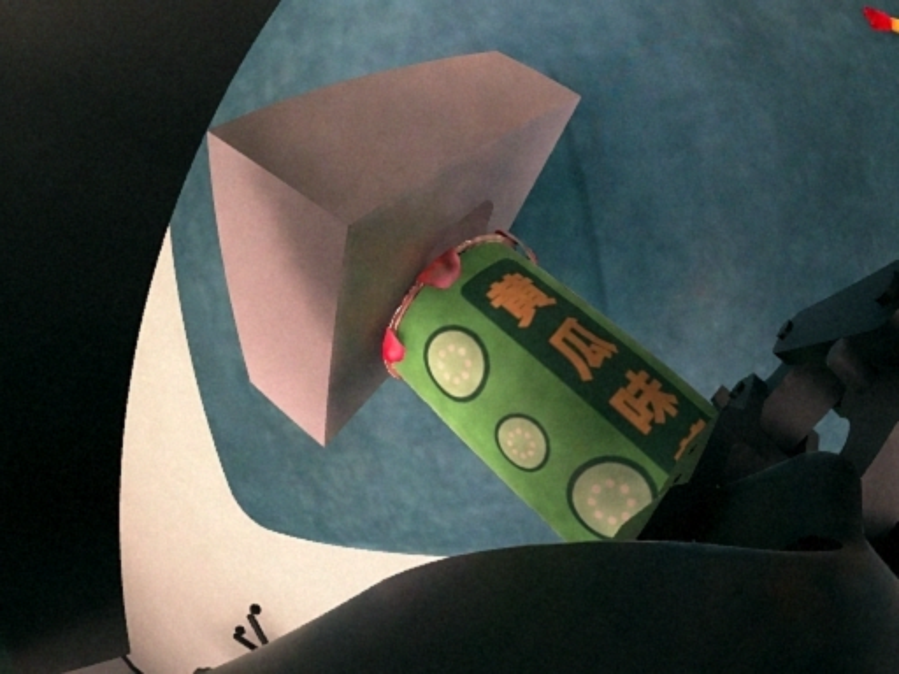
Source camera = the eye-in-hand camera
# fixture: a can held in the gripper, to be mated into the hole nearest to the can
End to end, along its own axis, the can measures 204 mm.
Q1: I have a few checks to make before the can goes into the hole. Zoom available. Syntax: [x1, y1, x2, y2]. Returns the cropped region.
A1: [290, 160, 740, 610]
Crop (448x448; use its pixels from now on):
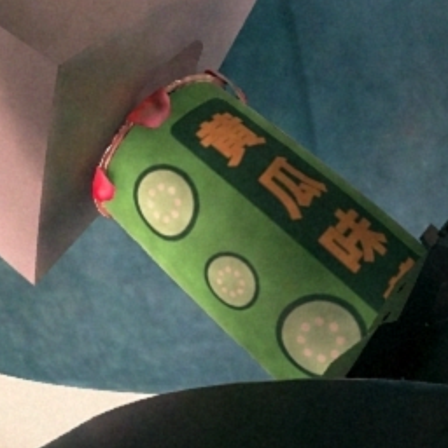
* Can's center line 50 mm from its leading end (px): [264, 233]
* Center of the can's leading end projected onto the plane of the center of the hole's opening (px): [139, 128]
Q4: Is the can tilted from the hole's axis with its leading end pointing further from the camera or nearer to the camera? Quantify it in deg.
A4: Further, 20 deg
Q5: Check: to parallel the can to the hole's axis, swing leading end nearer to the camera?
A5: Yes
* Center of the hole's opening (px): [150, 116]
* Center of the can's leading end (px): [166, 148]
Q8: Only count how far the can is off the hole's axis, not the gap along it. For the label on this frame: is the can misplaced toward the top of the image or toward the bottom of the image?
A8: Bottom
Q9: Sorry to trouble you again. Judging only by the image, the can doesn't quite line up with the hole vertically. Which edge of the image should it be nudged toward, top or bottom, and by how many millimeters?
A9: Top, 6.7 mm
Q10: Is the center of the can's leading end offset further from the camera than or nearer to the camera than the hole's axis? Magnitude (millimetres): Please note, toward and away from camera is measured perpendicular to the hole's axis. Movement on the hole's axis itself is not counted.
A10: Hard to tell from this view: somewhere between 11.0 mm nearer and 3.0 mm further. A closer look or another angle would help.
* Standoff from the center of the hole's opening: 12.9 mm
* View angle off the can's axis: 62 deg
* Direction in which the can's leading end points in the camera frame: [-0.66, -0.61, 0.43]
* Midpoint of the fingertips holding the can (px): [380, 325]
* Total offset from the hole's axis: 7.6 mm
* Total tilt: 21 deg
